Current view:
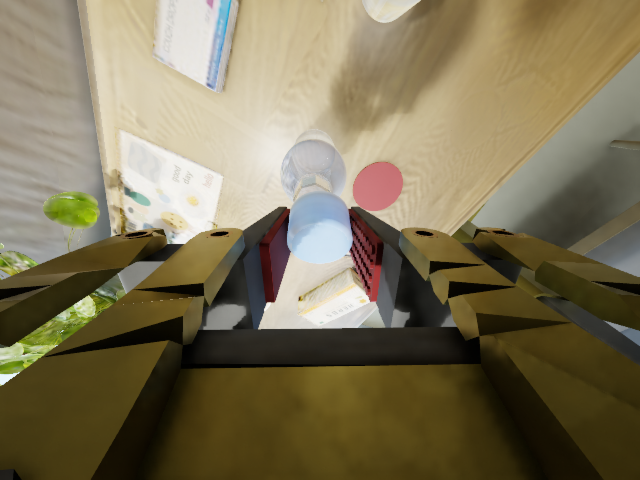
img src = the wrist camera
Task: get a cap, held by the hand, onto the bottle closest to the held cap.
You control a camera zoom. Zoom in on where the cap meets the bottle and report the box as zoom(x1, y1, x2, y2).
zoom(230, 130, 360, 260)
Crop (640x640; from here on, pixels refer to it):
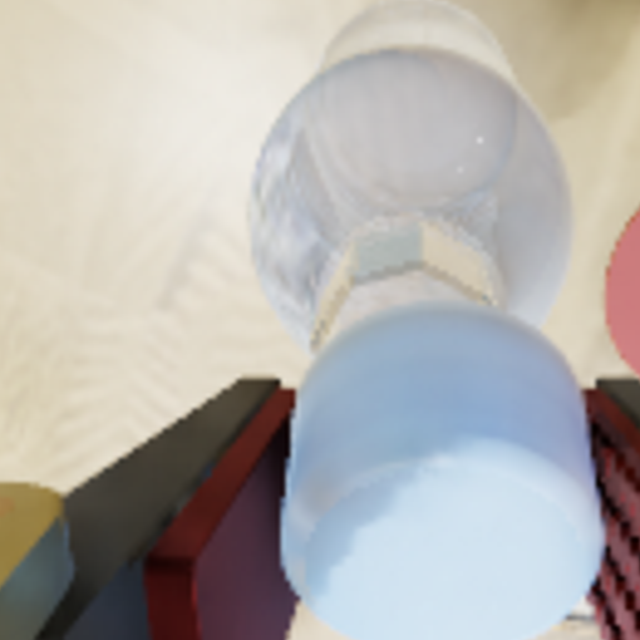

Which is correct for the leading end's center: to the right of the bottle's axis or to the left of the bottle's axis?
Right

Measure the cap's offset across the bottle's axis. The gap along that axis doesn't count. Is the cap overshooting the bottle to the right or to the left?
right

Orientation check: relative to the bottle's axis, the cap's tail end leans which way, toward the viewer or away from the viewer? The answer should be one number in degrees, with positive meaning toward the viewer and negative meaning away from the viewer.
-13

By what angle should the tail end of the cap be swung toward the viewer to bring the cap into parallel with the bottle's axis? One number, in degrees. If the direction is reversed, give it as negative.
13

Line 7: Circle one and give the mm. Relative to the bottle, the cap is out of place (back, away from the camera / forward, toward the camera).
Forward, toward the camera, 2.2 mm

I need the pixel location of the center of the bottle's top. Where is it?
(409, 357)

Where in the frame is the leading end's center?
(439, 419)

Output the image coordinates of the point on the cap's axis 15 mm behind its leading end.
(441, 514)

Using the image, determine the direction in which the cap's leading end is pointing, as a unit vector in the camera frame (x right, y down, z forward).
[-0.02, -0.73, 0.68]

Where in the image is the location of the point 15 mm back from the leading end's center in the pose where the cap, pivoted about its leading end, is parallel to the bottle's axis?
(442, 486)

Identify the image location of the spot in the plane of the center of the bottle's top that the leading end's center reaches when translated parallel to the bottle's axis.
(436, 342)
